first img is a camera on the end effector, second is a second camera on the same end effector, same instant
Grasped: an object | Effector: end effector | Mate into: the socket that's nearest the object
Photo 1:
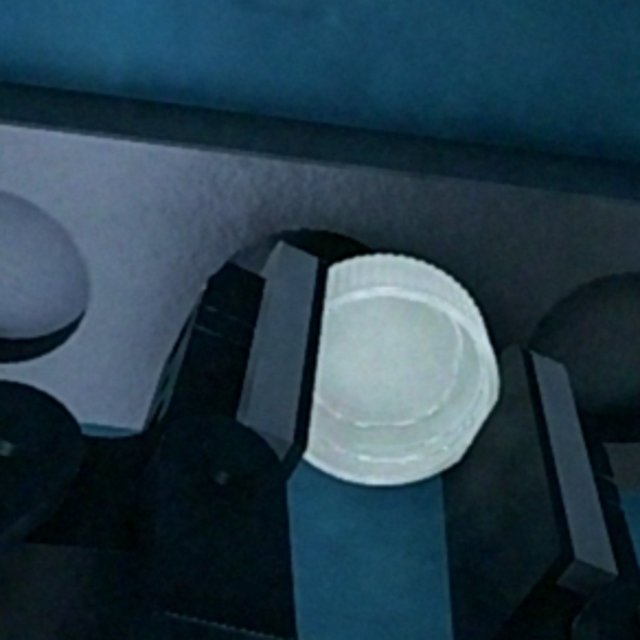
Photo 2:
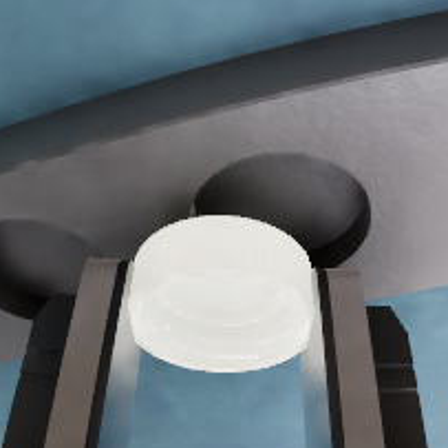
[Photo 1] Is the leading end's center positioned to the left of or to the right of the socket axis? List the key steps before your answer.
Leading end at (380, 345), socket at (308, 319)
Gap along the axis ≈ 6.4 mm
Pushed straight in, it lands at (381, 319)
Its miss has a component of 72.5 px to the right
Scale that way ≈ 6.89 px/mm
Offset = 72.5 / 6.89 = 10.5 mm
Answer: right
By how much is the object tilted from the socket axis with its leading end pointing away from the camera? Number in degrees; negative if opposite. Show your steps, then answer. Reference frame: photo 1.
Leading end at (380, 345)
10 mm back along its center line: (383, 386)
If it were straight, that would be at (380, 390)
The difference has a component of 4.3 px nearer to the camera
At about 6.28 px/mm, that's 4.3 / 6.28 = 0.7 mm
Its rear end leans asin(0.7 / 10) = 4° that way, so its leading end points further from the camera
Answer: 4
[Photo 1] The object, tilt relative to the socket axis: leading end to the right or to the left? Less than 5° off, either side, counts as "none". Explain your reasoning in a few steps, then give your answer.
Leading end at (380, 345)
10 mm back along its center line: (383, 386)
If it were straight, that would be at (380, 390)
The difference has a component of 2.8 px to the right
At about 7.68 px/mm, that's 2.8 / 7.68 = 0.4 mm
Its rear end leans asin(0.4 / 10) = 2° that way, so its leading end points to the left
Answer: none
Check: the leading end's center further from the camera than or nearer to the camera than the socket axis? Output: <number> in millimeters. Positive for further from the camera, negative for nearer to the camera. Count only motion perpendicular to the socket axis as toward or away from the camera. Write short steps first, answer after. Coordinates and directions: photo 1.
Photo 1: leading end at (380, 345), socket at (308, 319)
Photo 2: leading end at (222, 270), socket at (280, 223)
Let g be the gap along the axis, d the offset away from photo 1's camera, and s the offset to the right in photo 1
s ≈ 10.5 mm
In photo 1 it looks 2.3 mm out along the axis: 0.56 g + 0.83 d - 0.05 s = 2.3
In photo 2 it looks 7.2 mm out along the axis: 0.71 g - 0.68 d + 0.2 s = 7.2
Solving: g = 6.3 mm, d = -0.9 mm
Answer: -0.9
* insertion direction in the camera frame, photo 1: [0.05, -0.39, 0.92]
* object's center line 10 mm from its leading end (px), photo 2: (220, 323)
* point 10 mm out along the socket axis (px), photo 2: (283, 269)
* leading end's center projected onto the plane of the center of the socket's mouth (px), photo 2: (223, 242)
